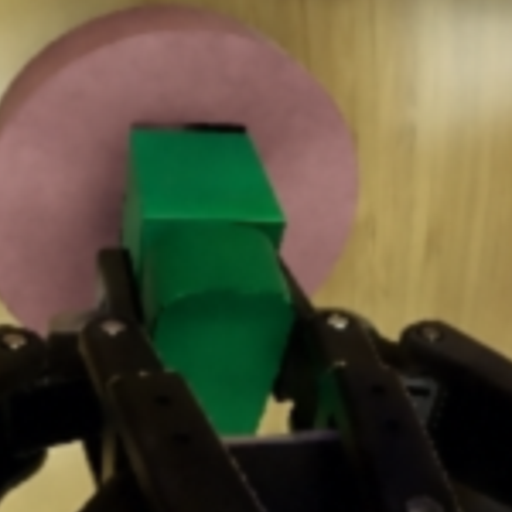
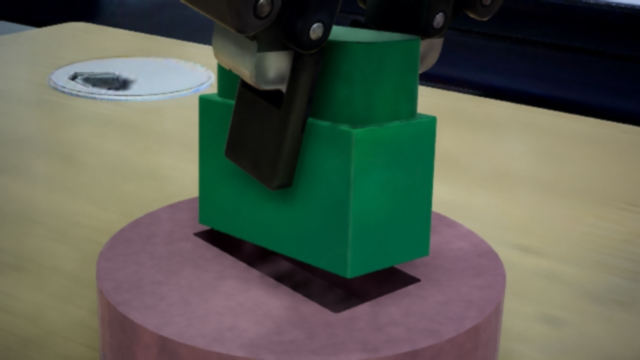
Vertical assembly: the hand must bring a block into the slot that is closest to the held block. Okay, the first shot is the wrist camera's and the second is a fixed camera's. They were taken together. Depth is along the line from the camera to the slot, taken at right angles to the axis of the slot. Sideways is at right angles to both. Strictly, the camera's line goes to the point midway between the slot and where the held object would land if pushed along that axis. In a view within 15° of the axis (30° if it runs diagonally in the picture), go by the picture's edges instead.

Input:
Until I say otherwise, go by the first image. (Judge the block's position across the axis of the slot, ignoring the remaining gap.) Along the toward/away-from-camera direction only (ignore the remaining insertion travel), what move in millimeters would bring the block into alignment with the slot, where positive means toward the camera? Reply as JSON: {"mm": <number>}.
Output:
{"mm": -2}
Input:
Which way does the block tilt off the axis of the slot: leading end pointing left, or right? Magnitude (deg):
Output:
5.7° right
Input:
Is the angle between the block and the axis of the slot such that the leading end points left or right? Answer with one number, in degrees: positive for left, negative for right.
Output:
-5.7
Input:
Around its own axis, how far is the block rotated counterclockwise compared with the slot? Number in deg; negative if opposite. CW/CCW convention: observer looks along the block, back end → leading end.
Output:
1.7
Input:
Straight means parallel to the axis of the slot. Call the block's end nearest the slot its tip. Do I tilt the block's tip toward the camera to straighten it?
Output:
No.
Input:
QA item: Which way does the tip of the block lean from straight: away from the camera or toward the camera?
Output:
The tip leans 2.9° toward the camera.
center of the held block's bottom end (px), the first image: (178, 231)
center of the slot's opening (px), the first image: (176, 225)
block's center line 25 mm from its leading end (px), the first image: (190, 291)
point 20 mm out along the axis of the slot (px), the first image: (191, 265)
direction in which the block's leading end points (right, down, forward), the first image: [-0.03, -0.60, 0.80]
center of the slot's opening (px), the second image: (302, 256)
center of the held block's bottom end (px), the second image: (309, 238)
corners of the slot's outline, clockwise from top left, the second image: (191, 233), (275, 209), (422, 280), (336, 314)
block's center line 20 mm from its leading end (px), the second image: (311, 168)
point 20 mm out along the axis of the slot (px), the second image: (304, 190)
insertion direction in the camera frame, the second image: [-0.03, 0.94, 0.34]
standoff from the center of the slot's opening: 6 mm
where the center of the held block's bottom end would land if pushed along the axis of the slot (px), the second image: (308, 257)
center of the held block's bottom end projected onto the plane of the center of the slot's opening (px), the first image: (174, 220)
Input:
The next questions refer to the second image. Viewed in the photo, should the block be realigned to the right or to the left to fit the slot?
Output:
Left
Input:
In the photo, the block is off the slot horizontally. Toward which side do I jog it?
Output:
The left side
